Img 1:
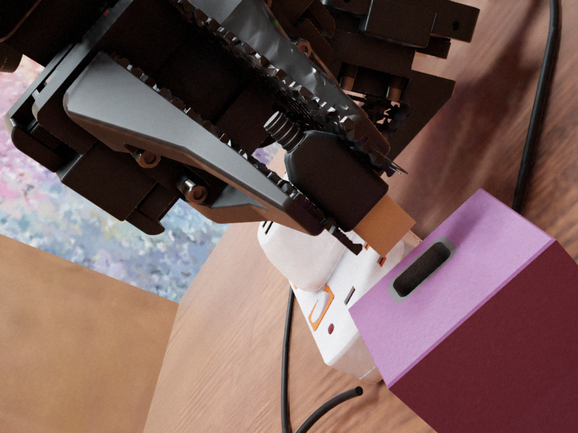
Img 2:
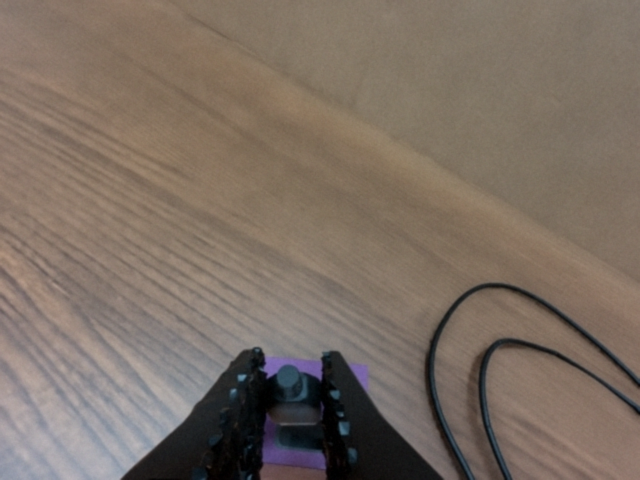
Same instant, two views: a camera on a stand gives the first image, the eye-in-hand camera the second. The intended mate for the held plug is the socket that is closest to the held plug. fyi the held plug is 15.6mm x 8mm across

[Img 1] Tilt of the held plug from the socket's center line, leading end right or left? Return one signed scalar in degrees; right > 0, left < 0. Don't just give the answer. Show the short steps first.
Leading end at (396, 238)
30 mm back along its center line: (311, 157)
If it were straight, that would be at (316, 156)
The difference has a component of 4.0 px left
At about 4.26 px/mm, that's 4.0 / 4.26 = 0.9 mm
Its rear end leans asin(0.9 / 30) = 2° that way, so its leading end points right
So: +2
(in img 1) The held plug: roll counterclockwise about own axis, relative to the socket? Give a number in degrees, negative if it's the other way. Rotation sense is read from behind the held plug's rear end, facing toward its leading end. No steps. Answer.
+7
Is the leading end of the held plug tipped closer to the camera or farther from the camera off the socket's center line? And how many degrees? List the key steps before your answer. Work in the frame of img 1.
If it were straight, the held plug would be seen about 62° from end-on
It's seen about 67° from end-on
Its rear end leans 67 - 62 = 5° farther from the camera, so its leading end points closer to the camera
So: 5 deg closer
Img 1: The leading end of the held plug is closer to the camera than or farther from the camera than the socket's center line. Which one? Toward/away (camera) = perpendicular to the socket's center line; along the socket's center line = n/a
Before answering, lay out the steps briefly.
Img 1: leading end at (396, 238), socket at (421, 269)
Img 2: leading end at (298, 417), socket at (303, 432)
Let g be the gap along the axis, d the offset away from img 1's camera, and s the offset to the right in img 1
s ≈ 1.1 mm
In img 1 it looks 9.6 mm out along the axis: 0.85 g + 0.52 d = 9.6
In img 2 it looks 4.7 mm out along the axis: 0.26 g - 0.9 d + 0.34 s = 4.7
Solving: g = 12.1 mm, d = -1.3 mm
So: closer
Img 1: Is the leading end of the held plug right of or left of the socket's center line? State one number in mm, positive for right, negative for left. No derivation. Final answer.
+1.1
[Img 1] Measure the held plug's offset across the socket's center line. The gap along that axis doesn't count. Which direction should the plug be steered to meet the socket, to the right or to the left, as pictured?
It should be steered to the left.
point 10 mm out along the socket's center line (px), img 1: (396, 244)
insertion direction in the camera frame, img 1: [0.68, 0.65, 0.35]
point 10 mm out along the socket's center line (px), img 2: (301, 424)
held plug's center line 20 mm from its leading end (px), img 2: (294, 401)
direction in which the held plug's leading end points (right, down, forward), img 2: [0.01, 0.65, 0.76]
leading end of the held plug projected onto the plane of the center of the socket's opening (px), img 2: (301, 428)
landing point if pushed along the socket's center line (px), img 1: (426, 268)
